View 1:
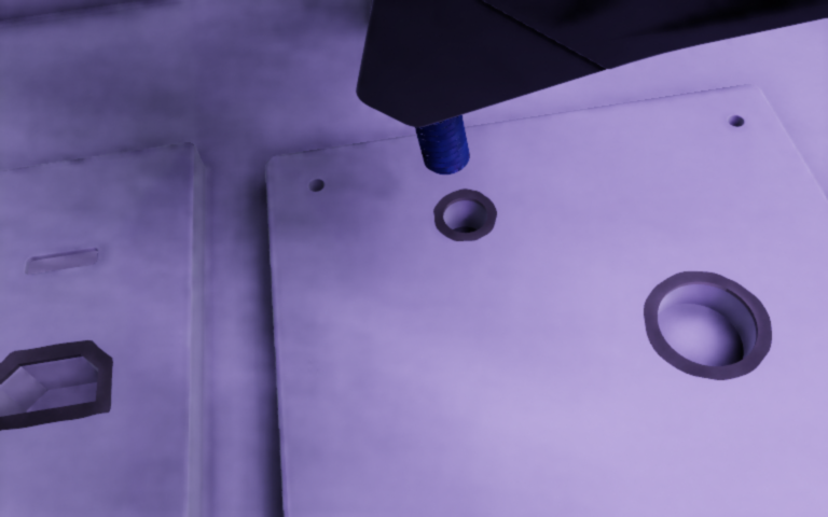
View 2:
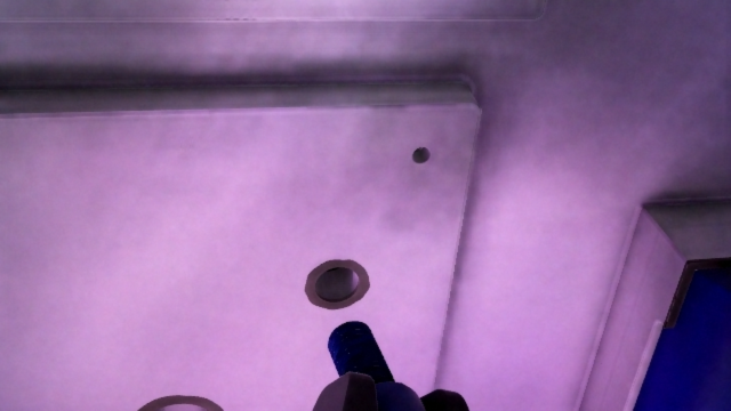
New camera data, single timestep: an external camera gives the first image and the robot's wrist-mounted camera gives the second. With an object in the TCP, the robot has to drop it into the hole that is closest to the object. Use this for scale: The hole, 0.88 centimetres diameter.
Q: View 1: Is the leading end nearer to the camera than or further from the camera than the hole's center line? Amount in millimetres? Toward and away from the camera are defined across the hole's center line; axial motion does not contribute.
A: Nearer, 2.2 mm

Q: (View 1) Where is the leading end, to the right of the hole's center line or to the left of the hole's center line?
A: Left

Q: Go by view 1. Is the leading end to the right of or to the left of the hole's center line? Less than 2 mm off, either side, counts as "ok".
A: Left
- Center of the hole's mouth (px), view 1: (465, 215)
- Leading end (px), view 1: (447, 159)
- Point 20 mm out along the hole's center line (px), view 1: (465, 146)
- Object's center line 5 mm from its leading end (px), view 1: (442, 139)
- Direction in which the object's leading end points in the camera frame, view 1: [0.19, 0.56, 0.81]
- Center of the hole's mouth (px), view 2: (337, 285)
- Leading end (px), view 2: (349, 338)
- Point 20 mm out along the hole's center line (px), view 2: (357, 356)
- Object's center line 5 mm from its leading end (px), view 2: (355, 355)
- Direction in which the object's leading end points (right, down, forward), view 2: [-0.25, -0.44, 0.86]
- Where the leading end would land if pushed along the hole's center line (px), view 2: (330, 270)
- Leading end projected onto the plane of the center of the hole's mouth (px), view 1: (448, 223)
